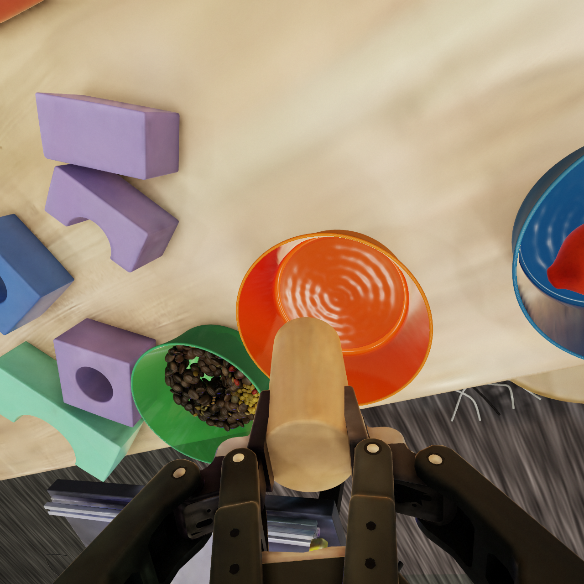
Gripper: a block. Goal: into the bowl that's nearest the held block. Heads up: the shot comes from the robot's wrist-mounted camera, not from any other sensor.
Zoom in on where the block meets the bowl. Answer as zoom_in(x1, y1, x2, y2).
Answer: zoom_in(130, 150, 470, 490)
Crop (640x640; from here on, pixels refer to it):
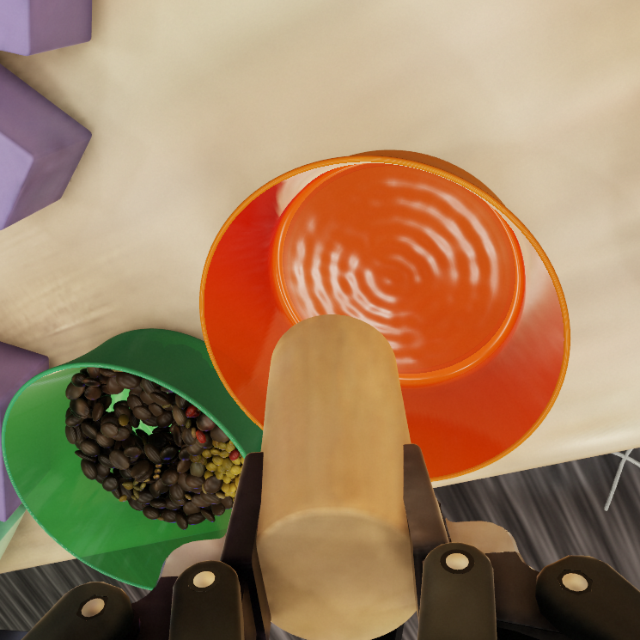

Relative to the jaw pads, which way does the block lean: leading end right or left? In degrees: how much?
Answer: 1 degree right

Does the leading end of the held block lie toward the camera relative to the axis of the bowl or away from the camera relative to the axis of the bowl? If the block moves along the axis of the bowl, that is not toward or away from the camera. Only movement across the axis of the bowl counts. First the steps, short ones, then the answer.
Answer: Leading end at (333, 367), bowl at (372, 337)
Gap along the axis ≈ 18.7 mm
Pushed straight in, it lands at (346, 336)
Its miss has a component of 8.8 px away from the camera
Scale that way ≈ 2.59 px/mm
Offset = 8.8 / 2.59 = 3.4 mm
Answer: away

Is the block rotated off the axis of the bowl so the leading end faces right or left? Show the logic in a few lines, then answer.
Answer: Leading end at (333, 367)
50 mm back along its center line: (330, 486)
If it were straight, that would be at (284, 480)
The difference has a component of 44.9 px right
At about 4.22 px/mm, that's 44.9 / 4.22 = 10.6 mm
Its back end leans asin(10.6 / 50) = 12° that way, so its leading end points left
Answer: left

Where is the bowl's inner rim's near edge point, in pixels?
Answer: (438, 175)
